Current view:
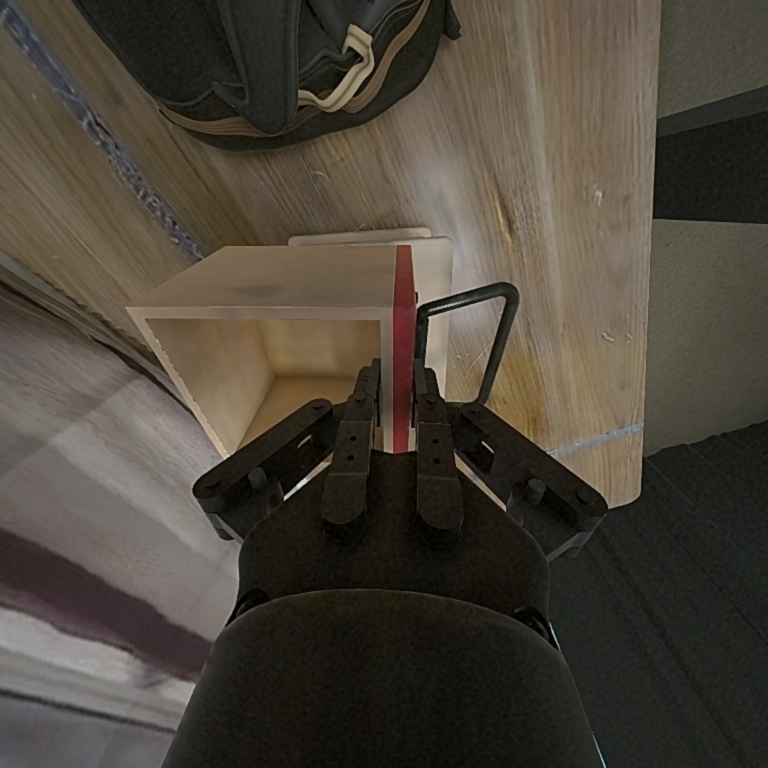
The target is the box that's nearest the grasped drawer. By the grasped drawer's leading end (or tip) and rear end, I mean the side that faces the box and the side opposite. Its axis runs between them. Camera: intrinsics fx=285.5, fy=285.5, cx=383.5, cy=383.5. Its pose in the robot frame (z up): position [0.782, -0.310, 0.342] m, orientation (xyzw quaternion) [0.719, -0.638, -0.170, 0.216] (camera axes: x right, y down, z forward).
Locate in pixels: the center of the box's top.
(362, 339)

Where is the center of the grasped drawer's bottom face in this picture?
(329, 324)

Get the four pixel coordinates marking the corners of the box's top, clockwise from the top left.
(248, 251), (454, 236), (444, 403), (295, 413)

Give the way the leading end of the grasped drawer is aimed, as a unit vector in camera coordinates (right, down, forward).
[0.05, -0.65, 0.76]

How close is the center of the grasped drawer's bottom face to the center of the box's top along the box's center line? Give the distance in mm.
18.1 mm

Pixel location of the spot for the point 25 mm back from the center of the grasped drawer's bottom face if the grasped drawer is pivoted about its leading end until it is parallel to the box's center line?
(324, 337)

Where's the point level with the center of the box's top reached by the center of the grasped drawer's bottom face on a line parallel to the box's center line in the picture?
(332, 316)

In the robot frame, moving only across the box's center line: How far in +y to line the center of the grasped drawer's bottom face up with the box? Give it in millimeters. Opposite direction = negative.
-26.4

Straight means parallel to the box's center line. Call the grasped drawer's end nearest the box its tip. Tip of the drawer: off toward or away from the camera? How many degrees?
Toward, 9°

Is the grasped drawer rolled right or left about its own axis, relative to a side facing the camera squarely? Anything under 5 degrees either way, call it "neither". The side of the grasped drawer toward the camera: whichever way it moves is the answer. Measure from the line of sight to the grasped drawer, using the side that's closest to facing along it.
left

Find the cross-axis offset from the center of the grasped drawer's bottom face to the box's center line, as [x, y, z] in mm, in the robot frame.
[-17.2, -26.4, 0.0]

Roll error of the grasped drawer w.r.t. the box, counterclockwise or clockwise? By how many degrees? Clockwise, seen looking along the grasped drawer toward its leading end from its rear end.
3 degrees clockwise

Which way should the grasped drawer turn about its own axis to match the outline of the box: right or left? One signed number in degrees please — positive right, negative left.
-3

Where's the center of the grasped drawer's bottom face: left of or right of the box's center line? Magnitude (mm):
28.5 mm left

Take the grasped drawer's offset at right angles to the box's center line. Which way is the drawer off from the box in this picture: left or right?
left

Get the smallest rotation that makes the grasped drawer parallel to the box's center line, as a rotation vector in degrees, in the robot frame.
[4, 9, 0]

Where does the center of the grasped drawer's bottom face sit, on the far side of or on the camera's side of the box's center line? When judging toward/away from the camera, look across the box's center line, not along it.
camera's side

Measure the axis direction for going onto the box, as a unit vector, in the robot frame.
[0.00, 0.00, -1.00]

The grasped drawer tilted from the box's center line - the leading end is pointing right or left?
right

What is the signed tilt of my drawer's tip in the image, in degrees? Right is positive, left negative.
2°

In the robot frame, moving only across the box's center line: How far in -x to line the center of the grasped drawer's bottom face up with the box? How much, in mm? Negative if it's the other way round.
17.2
